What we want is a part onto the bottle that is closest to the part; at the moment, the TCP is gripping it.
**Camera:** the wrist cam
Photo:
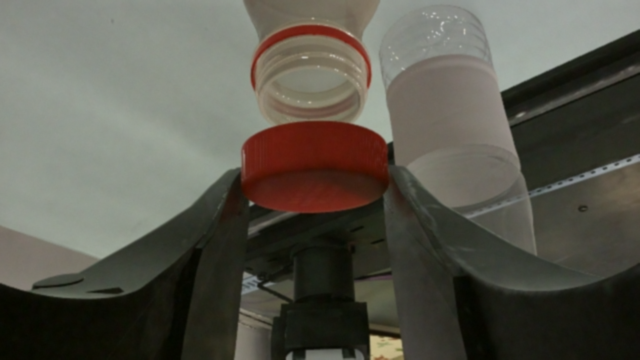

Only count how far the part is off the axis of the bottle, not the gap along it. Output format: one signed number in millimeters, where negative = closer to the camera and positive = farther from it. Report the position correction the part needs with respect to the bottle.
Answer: 10.1
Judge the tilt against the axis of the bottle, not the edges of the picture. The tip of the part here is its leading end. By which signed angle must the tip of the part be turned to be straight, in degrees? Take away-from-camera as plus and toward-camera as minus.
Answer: +13°
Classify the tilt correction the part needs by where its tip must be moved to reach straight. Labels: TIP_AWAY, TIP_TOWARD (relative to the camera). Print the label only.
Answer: TIP_AWAY
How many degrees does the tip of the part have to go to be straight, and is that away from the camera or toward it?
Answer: 13°, away from the camera
